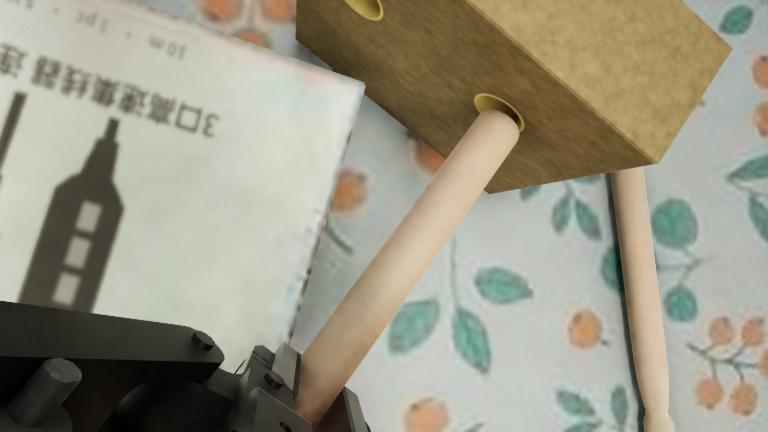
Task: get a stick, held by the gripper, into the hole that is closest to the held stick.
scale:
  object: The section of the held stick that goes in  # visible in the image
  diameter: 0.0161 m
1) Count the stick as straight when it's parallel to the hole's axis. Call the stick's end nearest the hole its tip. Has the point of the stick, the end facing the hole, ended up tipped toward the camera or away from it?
Away from it
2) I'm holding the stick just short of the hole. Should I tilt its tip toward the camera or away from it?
Toward the camera.
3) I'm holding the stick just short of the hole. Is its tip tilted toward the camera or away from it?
Away from the camera.
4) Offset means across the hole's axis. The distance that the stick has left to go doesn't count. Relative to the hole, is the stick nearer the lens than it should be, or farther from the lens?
Nearer
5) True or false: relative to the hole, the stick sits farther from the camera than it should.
False
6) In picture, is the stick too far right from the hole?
Yes
